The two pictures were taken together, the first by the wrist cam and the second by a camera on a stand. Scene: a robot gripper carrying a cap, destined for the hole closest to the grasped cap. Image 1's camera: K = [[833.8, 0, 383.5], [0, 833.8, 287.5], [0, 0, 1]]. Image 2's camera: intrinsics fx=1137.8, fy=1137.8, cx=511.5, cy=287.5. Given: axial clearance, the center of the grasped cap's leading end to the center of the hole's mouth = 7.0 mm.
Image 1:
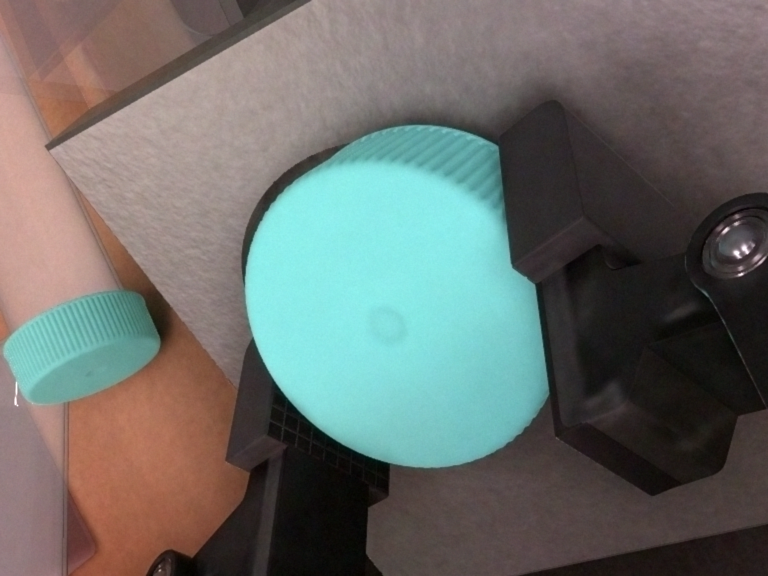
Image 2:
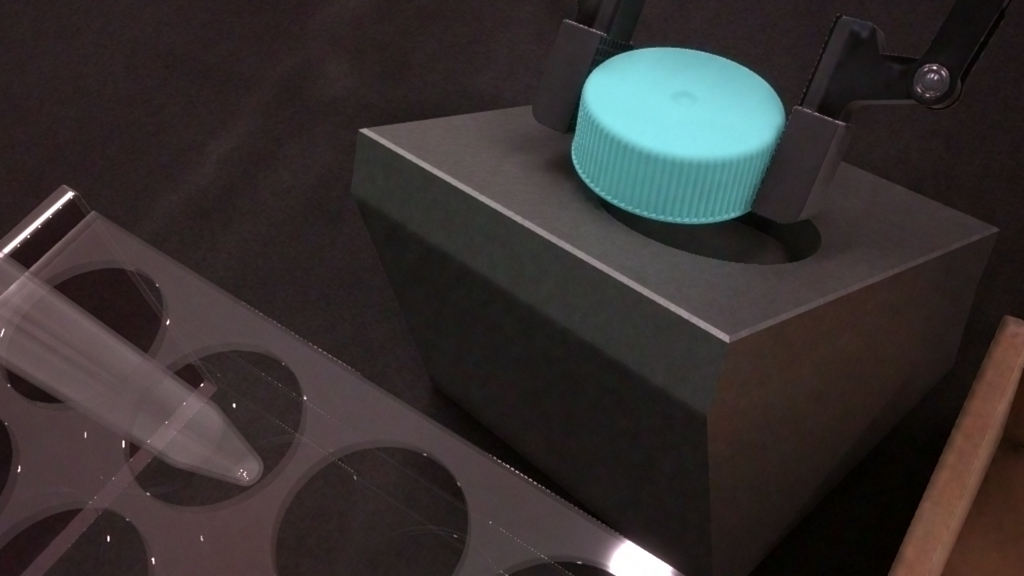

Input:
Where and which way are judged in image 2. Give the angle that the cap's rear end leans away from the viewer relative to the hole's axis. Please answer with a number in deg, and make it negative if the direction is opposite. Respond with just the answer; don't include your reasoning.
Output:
-16.3
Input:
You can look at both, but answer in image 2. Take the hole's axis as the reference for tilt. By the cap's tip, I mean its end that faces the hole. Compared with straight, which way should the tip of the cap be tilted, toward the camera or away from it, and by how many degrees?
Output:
Toward the camera, 16.3°
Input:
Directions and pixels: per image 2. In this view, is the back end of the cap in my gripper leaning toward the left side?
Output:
Yes
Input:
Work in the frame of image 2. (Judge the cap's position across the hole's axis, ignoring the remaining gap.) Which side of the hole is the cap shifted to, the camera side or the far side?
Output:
The far side, 1.4 mm.
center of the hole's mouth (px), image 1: (396, 289)
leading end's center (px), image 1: (430, 280)
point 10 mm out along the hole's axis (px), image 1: (382, 337)
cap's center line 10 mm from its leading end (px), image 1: (396, 315)
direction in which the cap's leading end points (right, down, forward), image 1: [0.40, -0.37, 0.84]
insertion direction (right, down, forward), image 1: [0.17, -0.55, 0.81]
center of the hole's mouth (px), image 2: (707, 211)
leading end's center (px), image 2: (672, 160)
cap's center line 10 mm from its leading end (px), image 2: (682, 112)
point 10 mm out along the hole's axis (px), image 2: (721, 158)
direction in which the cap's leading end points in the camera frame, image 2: [-0.07, 0.74, 0.67]
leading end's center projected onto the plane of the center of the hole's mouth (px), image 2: (662, 197)
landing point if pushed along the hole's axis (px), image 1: (438, 247)
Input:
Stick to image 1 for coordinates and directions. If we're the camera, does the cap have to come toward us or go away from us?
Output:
away from us
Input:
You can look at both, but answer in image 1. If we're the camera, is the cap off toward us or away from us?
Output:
toward us
